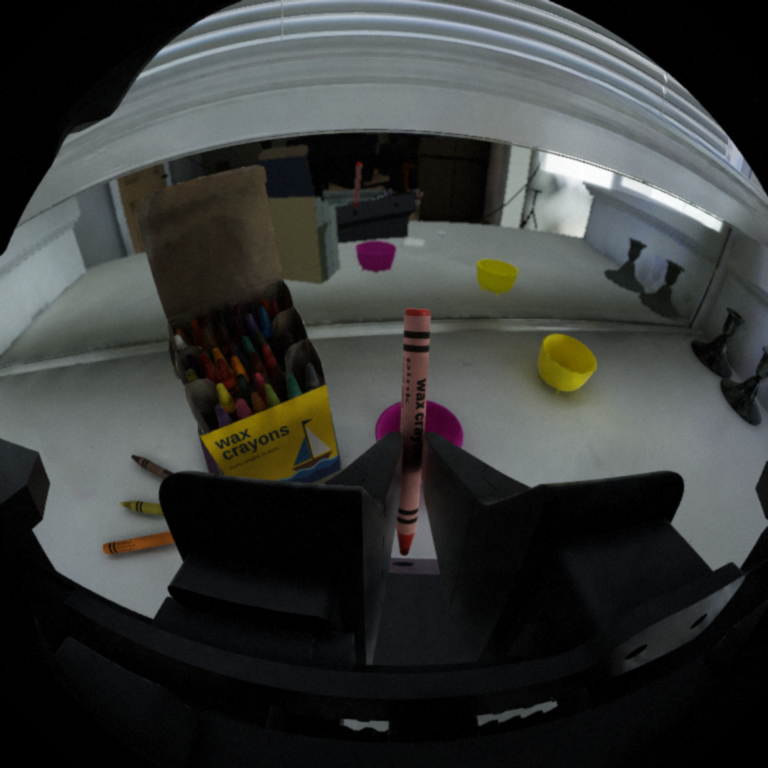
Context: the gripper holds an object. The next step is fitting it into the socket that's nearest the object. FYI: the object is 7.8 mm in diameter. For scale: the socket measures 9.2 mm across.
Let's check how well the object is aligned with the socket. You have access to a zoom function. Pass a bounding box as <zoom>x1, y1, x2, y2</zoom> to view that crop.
<zoom>340, 500, 460, 620</zoom>
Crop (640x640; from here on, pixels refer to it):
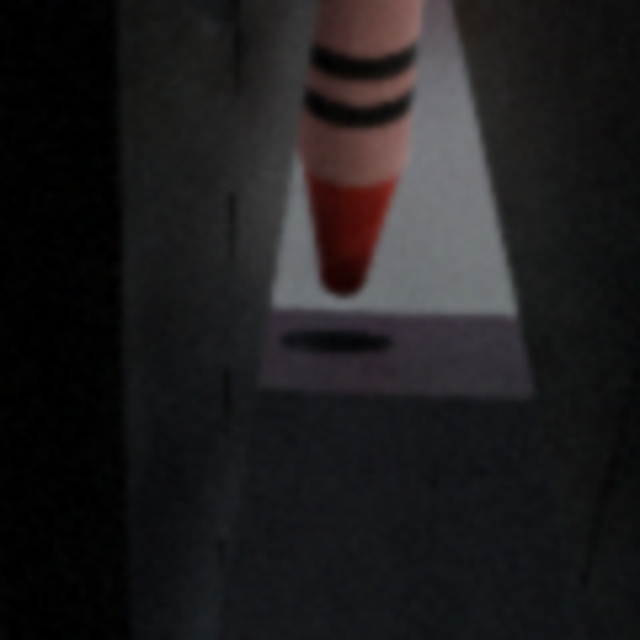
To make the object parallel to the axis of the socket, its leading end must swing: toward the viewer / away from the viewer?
toward
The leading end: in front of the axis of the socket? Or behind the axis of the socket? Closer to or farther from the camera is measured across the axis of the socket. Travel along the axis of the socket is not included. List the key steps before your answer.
Leading end at [342, 286], socket at [336, 341]
Gap along the axis ≈ 6.2 mm
Pushed straight in, it lands at [338, 364]
Its miss has a component of 22.5 px toward the viewer
Scale that way ≈ 2.65 px/mm
Offset = 22.5 / 2.65 = 8.5 mm
Answer: in front
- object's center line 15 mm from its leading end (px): [353, 133]
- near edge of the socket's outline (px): [335, 353]
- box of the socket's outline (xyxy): [277, 330, 394, 353]
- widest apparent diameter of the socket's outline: 117 px
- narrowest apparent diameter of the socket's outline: 23 px
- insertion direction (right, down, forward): [-0.04, 0.95, -0.32]
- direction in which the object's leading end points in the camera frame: [-0.02, 0.97, 0.24]
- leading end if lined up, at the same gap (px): [339, 267]
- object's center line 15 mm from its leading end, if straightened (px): [350, 92]
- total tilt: 33 deg
